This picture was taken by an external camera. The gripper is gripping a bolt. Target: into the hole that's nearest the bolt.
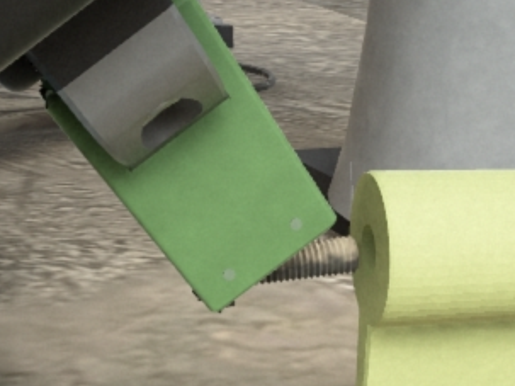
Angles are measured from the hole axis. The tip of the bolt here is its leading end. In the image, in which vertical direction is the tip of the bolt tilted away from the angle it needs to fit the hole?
Up
